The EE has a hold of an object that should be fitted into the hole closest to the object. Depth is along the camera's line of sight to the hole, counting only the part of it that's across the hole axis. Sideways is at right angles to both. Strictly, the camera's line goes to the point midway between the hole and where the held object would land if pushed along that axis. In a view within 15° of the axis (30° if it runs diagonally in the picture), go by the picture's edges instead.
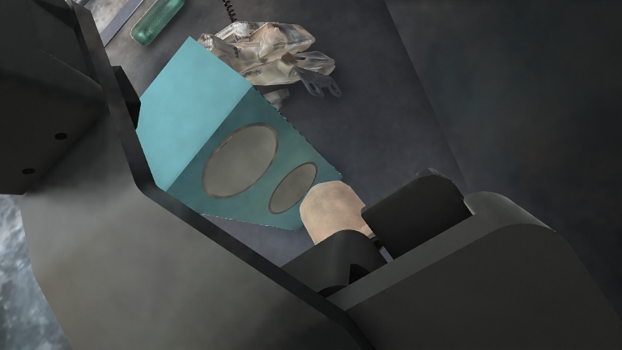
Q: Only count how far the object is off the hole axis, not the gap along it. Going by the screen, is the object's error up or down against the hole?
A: The error is up on the screen.
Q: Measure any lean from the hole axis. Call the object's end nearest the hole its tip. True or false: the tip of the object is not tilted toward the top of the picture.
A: False
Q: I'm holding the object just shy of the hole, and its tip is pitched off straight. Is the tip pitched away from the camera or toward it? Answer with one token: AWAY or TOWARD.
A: AWAY
